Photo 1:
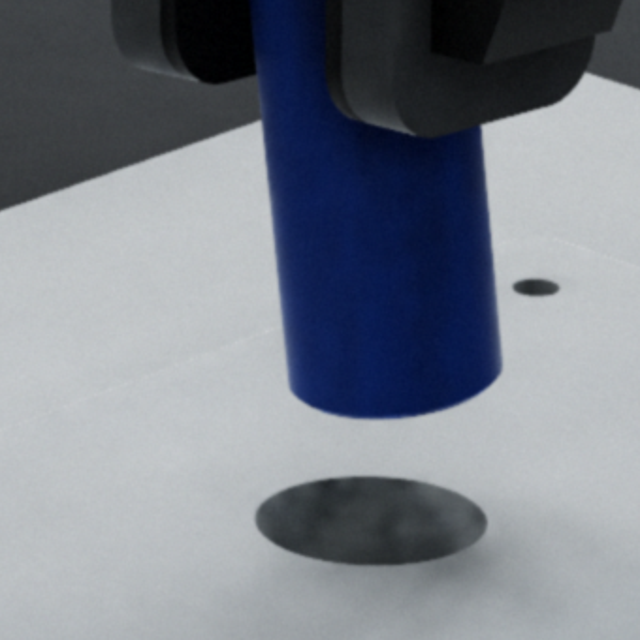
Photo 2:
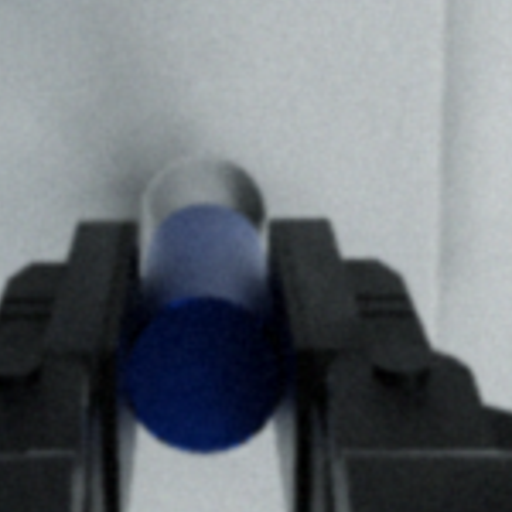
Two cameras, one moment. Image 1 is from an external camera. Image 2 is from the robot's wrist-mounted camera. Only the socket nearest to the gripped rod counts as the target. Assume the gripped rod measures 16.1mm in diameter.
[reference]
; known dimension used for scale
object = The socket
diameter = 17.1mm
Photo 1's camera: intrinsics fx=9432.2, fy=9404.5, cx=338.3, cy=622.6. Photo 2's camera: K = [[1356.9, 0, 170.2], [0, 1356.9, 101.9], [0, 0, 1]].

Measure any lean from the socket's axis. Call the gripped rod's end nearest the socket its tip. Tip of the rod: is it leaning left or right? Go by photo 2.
Left.

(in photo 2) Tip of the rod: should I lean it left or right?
Right.

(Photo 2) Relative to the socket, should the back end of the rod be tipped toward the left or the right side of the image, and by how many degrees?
Toward the left side, 2 degrees

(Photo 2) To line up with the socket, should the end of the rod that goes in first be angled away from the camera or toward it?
toward

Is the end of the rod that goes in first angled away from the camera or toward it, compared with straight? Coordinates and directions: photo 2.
away

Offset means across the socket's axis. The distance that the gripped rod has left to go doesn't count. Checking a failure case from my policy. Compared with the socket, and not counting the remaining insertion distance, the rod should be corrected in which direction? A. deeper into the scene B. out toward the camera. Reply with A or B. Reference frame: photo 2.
B

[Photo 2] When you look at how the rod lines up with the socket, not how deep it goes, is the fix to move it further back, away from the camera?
No

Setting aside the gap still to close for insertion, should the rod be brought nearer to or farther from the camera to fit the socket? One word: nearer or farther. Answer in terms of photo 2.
nearer

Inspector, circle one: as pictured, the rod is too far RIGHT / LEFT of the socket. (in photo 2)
Right

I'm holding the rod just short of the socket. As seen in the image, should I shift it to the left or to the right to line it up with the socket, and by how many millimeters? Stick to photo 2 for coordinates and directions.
To the left, 1.7 mm
